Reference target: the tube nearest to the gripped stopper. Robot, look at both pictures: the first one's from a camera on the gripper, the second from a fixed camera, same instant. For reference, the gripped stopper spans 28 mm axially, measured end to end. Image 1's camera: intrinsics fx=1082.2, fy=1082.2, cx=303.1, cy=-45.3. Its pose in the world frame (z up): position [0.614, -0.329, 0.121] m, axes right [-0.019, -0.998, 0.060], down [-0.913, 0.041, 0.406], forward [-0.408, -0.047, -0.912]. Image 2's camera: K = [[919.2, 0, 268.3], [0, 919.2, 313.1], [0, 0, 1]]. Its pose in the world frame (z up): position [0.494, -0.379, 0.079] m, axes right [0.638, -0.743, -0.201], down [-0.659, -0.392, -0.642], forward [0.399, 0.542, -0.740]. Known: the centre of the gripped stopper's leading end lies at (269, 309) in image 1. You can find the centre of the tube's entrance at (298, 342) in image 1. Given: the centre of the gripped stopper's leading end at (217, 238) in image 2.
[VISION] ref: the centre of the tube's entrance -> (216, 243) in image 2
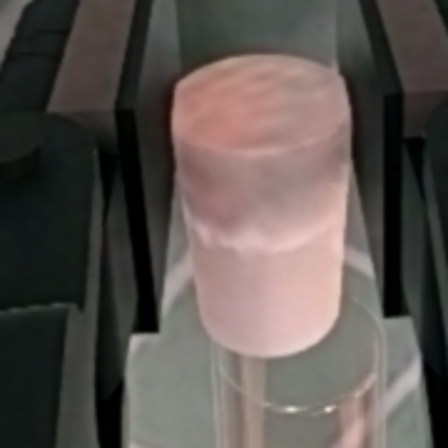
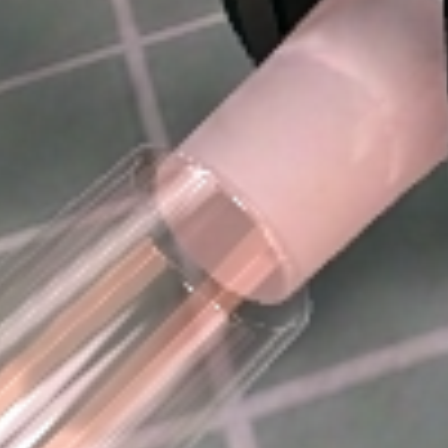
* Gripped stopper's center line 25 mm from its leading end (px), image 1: (261, 123)
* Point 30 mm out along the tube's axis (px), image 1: (292, 115)
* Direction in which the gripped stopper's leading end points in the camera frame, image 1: [0.02, 0.91, 0.41]
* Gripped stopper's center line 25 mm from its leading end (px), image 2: (385, 78)
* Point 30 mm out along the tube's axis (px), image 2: (426, 44)
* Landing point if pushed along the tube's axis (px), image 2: (199, 255)
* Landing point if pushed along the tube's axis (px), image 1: (270, 324)
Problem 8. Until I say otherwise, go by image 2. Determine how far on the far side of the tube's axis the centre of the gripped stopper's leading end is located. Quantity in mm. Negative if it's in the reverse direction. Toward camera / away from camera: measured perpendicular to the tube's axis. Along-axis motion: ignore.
4.4
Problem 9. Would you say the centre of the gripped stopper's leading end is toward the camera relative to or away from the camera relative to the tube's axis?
Away
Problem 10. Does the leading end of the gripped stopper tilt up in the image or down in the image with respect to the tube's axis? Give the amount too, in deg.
0°
